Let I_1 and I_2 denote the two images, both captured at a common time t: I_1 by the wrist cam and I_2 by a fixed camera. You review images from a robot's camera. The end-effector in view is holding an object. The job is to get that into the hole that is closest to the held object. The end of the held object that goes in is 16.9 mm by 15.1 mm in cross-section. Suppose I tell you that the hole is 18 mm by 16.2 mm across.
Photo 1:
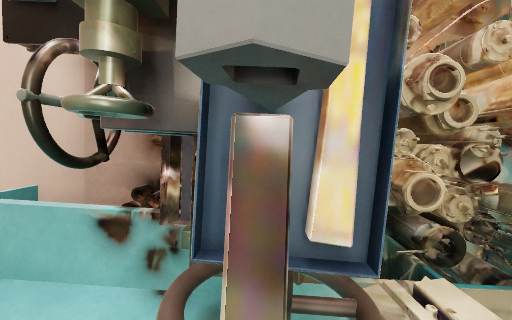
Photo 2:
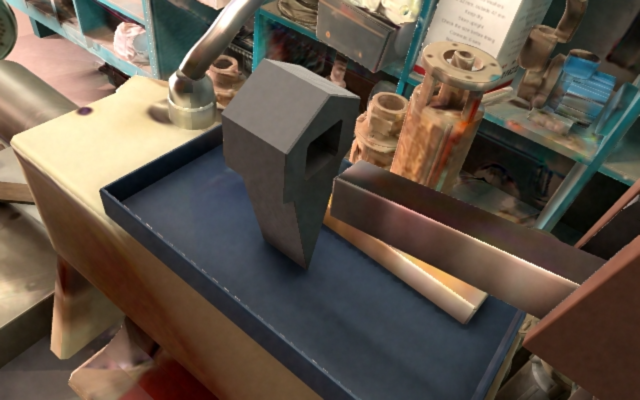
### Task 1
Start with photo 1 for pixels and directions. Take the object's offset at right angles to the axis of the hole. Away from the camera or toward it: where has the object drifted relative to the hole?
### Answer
Away from it

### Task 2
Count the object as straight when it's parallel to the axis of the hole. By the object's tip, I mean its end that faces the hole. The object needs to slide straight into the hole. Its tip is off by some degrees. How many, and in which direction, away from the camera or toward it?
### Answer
8 degrees, away from the camera.

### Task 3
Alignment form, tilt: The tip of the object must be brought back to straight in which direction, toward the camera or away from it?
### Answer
The tip must be brought back 8° toward the camera.

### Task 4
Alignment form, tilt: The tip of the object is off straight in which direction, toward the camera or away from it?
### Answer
The tip is off straight by 8° away from the camera.
